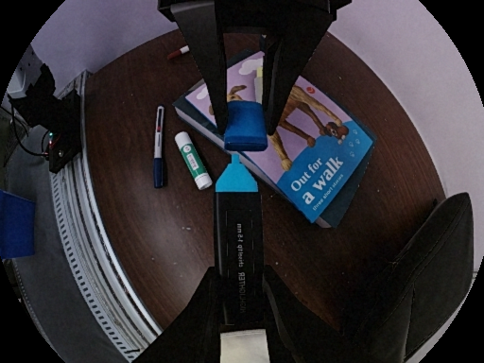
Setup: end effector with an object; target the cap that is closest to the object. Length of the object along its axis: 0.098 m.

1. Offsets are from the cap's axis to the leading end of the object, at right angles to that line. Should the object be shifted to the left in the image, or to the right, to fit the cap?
It should be shifted to the right.

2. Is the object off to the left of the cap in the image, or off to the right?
It's off to the left.

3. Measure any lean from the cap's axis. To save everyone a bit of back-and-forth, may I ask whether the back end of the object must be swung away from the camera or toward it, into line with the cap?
Away
